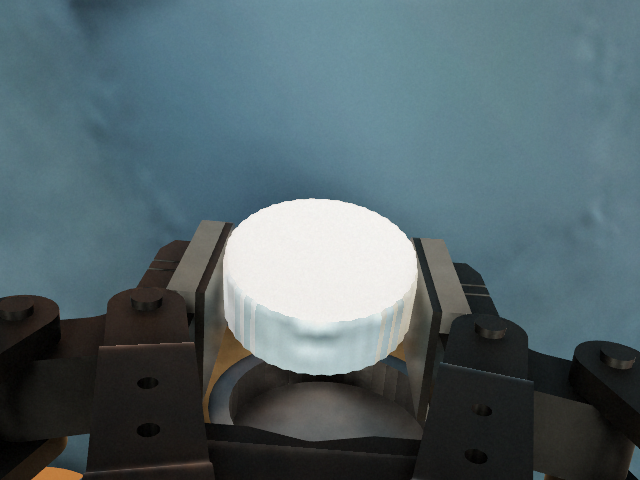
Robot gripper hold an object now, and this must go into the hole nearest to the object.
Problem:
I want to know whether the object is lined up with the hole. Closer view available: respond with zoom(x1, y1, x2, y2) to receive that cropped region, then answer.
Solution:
zoom(130, 100, 510, 480)
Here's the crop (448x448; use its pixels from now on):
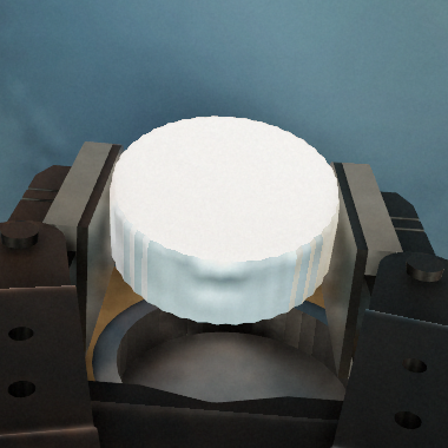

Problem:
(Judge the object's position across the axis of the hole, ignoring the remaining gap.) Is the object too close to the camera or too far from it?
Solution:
Too far

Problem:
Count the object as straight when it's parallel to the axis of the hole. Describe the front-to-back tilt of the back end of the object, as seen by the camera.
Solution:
Leaning toward the camera

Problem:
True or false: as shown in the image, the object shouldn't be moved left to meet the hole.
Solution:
True

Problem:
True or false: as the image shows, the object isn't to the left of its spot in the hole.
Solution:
False

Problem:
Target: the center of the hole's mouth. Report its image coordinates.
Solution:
[238, 359]

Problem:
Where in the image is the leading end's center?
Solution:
[221, 241]

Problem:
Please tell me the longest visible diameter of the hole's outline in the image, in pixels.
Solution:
244

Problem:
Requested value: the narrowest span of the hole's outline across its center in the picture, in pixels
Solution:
144

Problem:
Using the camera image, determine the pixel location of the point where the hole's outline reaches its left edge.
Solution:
[117, 348]

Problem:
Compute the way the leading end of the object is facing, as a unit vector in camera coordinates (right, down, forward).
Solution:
[-0.06, 0.78, 0.62]

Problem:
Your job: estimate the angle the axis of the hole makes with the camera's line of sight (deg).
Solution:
55.0

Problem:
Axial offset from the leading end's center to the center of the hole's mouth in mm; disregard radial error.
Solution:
18.4 mm

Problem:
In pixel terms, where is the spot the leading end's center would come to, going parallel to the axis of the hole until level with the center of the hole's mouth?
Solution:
[214, 329]

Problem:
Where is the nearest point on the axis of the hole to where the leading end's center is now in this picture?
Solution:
[246, 267]
